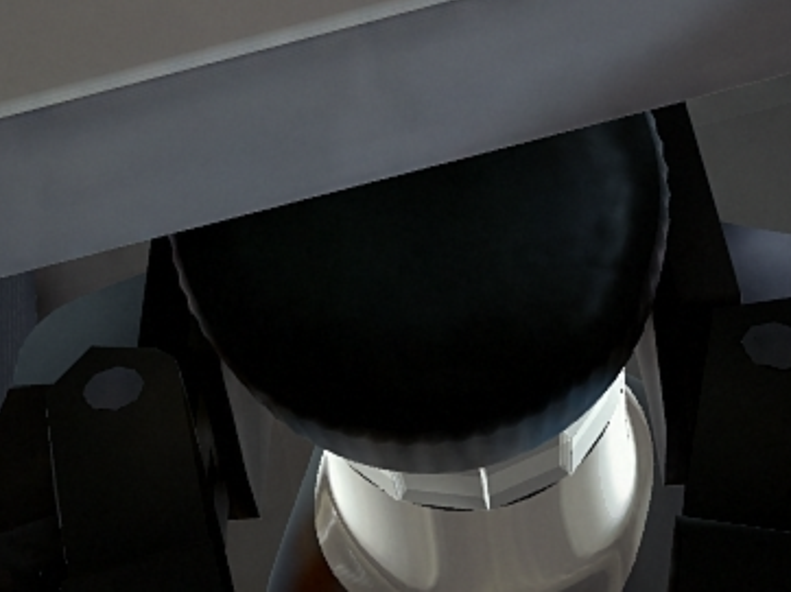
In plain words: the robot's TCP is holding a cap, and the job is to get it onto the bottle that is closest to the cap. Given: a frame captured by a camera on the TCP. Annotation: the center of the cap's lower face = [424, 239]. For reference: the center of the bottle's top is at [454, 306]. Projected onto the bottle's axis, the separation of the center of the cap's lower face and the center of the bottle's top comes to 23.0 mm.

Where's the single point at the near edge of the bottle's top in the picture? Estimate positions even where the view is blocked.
[480, 476]
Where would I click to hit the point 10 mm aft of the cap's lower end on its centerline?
[416, 204]
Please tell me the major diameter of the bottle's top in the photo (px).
348
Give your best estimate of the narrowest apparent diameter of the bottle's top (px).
321
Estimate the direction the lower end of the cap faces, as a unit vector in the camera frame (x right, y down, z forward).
[0.15, 0.39, 0.91]
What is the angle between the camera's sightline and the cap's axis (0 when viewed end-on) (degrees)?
17
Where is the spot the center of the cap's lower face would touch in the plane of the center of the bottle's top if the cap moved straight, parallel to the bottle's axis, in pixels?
[440, 334]
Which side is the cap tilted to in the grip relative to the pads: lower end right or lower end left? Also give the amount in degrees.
0 deg
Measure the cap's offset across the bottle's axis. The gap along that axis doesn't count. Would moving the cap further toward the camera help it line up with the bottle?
No
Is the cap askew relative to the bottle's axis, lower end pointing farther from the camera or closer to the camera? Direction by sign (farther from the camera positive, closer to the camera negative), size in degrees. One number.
8
